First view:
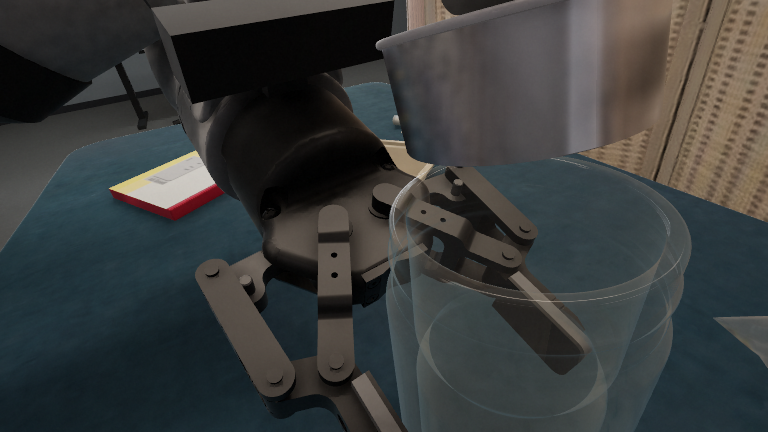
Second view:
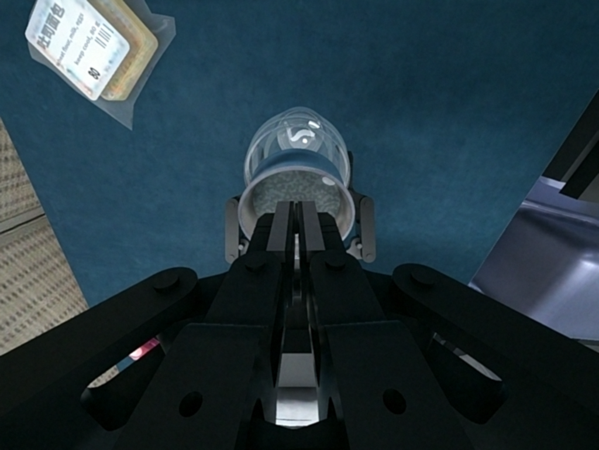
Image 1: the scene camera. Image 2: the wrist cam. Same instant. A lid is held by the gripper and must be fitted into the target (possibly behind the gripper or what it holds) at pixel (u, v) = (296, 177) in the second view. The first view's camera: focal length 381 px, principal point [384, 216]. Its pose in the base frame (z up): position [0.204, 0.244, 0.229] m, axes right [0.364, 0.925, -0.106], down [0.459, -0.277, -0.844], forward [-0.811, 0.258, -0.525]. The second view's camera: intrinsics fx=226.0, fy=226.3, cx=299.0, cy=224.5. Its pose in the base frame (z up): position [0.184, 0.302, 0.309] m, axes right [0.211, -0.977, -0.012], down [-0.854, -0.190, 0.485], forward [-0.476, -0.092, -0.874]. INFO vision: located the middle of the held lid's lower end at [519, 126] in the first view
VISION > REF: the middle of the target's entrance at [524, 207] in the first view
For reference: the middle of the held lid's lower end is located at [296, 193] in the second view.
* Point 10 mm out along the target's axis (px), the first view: [528, 167]
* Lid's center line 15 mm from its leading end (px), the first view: [512, 49]
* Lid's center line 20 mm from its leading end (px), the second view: [296, 218]
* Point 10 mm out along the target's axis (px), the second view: [296, 183]
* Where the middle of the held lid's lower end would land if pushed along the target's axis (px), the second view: [297, 182]
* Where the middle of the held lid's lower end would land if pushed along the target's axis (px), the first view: [513, 203]
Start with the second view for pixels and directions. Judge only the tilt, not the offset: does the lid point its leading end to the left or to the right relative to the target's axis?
Left
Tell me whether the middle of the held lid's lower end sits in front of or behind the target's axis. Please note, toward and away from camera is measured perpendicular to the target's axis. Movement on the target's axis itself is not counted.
Behind
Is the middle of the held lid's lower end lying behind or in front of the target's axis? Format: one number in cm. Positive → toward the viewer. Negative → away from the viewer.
-0.28
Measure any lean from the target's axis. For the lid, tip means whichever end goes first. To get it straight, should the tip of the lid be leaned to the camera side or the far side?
Lean it 11° to the far side.
